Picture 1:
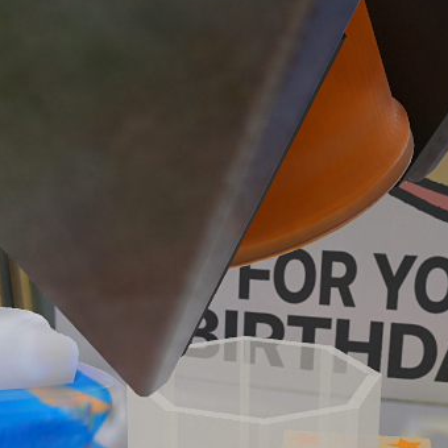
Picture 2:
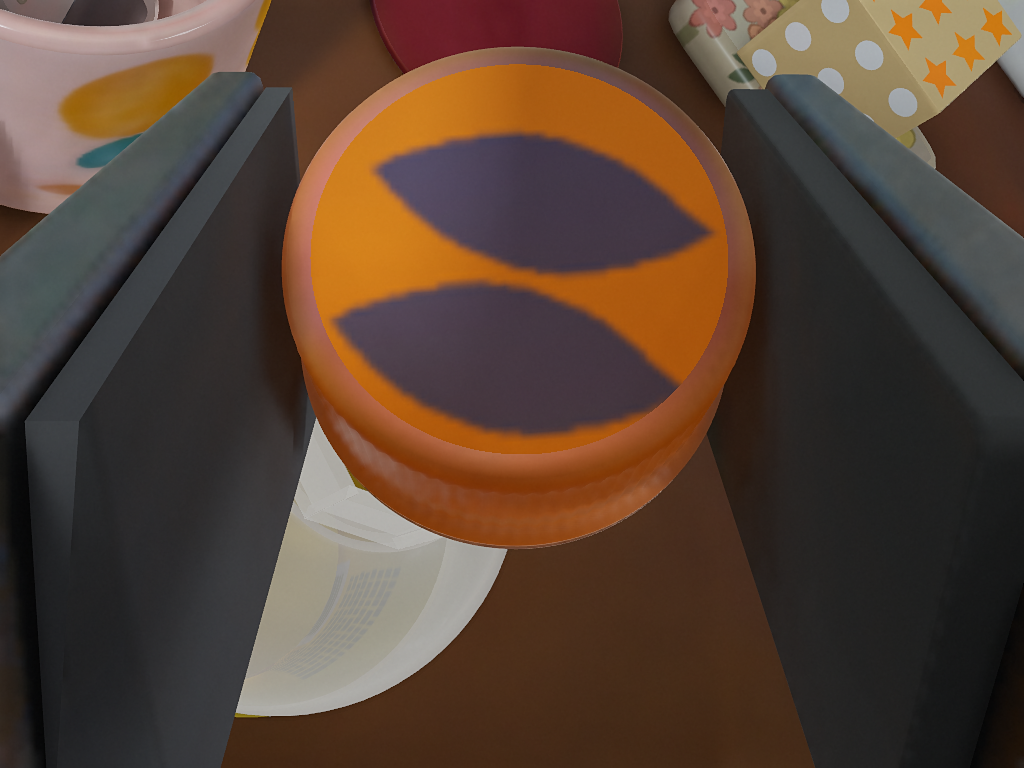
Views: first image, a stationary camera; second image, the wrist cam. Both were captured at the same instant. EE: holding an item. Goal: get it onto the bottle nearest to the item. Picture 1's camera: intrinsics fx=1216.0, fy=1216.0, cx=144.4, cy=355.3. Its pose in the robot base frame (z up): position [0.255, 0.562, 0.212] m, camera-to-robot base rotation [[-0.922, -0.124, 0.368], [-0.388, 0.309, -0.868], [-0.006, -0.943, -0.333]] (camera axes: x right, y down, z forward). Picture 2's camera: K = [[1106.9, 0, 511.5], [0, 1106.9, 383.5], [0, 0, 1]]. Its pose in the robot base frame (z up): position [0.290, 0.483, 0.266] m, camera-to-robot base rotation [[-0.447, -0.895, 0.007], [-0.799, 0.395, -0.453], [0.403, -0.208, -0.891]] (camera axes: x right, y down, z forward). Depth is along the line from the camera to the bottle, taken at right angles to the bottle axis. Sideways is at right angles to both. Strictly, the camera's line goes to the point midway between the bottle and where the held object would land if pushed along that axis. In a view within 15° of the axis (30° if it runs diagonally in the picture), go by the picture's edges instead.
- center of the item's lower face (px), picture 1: (255, 188)
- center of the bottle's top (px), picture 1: (254, 374)
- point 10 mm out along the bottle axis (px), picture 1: (256, 289)
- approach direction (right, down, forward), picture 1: [0.01, 0.94, 0.33]
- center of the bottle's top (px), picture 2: (436, 391)
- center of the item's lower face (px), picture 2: (514, 342)
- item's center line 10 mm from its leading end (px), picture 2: (516, 301)
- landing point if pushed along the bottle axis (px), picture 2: (427, 394)
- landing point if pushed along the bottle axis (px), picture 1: (250, 377)
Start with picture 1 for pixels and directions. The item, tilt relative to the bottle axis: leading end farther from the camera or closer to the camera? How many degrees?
14° farther
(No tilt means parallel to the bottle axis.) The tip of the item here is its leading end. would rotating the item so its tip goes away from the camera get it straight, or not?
no
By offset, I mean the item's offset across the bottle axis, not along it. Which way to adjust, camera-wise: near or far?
Far.
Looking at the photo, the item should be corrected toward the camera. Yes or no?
No
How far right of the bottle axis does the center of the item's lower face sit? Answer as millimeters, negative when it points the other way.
-0.4
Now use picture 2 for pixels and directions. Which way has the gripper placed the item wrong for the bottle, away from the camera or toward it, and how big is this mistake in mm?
Toward the camera, 1.0 mm.
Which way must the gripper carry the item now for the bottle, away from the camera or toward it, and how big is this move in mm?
Away from the camera, 1.0 mm.
